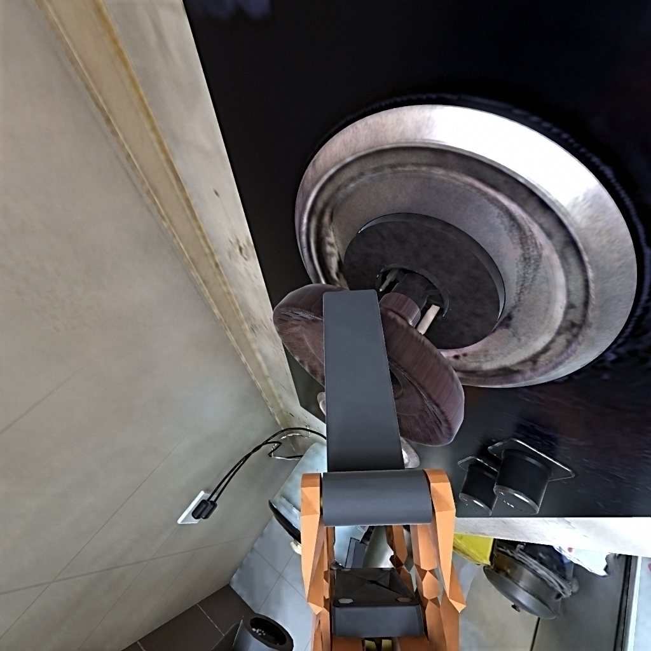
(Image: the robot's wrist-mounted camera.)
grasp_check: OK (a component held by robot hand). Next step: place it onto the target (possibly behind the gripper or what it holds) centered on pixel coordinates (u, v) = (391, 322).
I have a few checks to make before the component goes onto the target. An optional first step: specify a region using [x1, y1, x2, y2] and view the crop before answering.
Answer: [210, 230, 490, 510]
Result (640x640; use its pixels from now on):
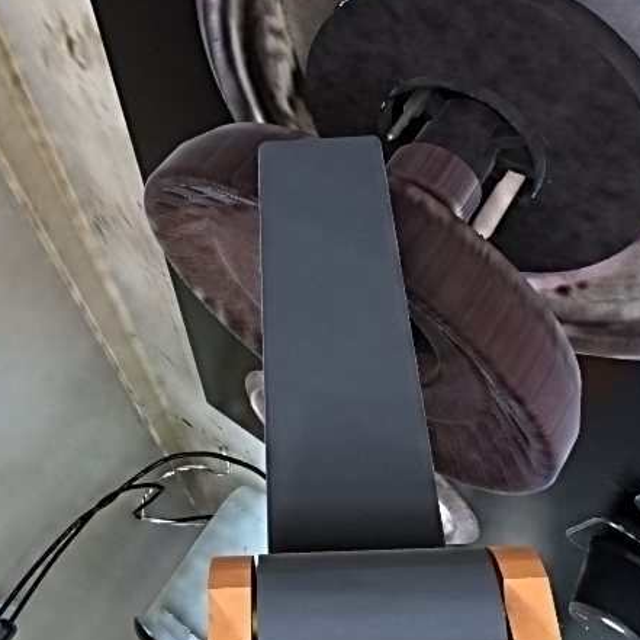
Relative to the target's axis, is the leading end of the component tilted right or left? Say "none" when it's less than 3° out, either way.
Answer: none
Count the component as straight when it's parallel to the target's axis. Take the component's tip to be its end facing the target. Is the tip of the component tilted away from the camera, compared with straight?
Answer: No
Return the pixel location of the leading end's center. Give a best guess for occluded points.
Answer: (361, 287)
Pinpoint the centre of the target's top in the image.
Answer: (414, 210)
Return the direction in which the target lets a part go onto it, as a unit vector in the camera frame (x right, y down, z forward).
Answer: [0.57, -0.69, 0.44]
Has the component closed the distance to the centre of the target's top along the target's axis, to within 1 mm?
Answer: no
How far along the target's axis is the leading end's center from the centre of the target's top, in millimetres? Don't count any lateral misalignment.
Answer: 30.1 mm
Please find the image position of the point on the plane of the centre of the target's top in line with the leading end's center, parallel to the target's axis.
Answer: (414, 210)
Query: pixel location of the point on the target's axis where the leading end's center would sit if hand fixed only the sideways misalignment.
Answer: (361, 287)
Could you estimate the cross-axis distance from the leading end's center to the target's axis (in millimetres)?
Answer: 0.2 mm
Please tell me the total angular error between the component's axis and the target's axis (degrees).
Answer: 4°
